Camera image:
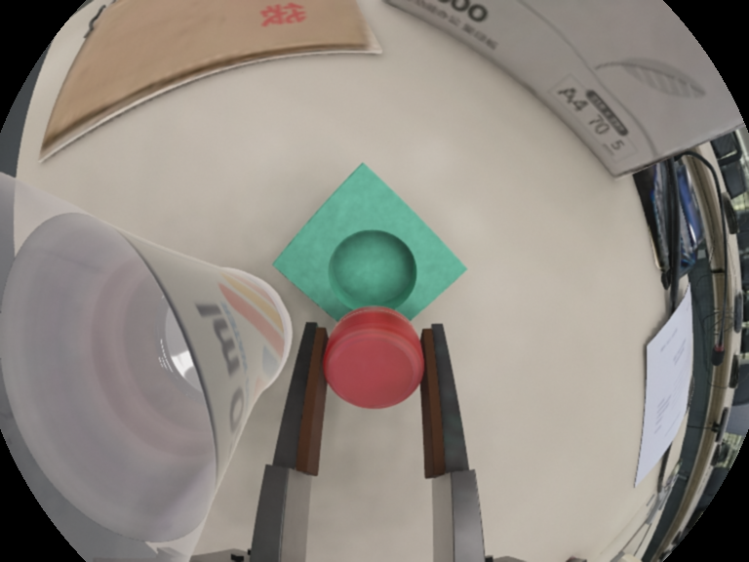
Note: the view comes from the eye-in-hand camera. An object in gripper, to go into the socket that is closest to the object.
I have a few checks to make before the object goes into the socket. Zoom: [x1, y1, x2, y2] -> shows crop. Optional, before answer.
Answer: [220, 140, 500, 420]
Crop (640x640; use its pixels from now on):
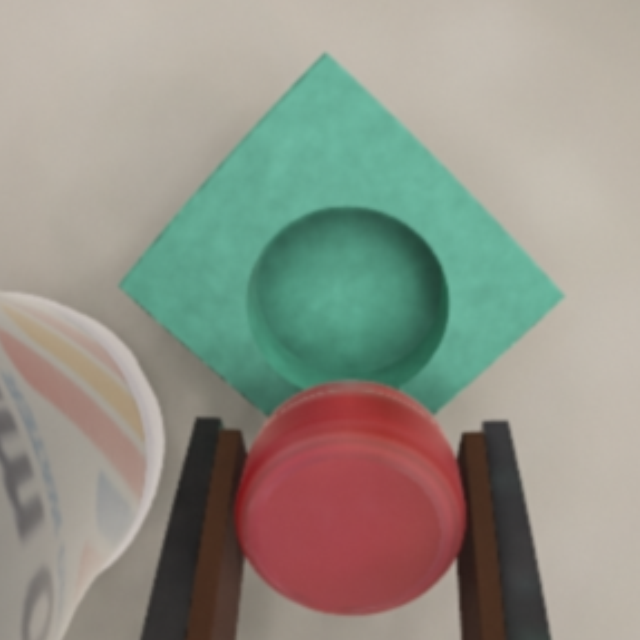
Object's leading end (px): (352, 473)
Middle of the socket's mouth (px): (347, 307)
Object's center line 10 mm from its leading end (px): (350, 506)
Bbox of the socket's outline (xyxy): [246, 206, 449, 399]
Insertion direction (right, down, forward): [0.02, -0.34, 0.94]
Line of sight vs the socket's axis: 18°
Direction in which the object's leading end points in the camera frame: [0.02, -0.26, 0.97]
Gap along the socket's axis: 14.2 mm
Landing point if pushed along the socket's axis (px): (353, 429)
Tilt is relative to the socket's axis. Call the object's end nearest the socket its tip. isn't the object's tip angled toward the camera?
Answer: no
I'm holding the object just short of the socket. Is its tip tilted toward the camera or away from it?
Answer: Away from the camera.
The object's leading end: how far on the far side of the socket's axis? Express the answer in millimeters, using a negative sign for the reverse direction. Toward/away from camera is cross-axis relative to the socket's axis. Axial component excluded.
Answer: 22.5
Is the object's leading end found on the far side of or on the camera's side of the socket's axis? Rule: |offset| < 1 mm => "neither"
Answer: Far side
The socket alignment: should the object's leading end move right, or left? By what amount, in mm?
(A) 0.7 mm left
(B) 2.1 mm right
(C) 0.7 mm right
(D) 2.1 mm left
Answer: D
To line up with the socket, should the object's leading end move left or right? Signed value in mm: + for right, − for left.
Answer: -2.1
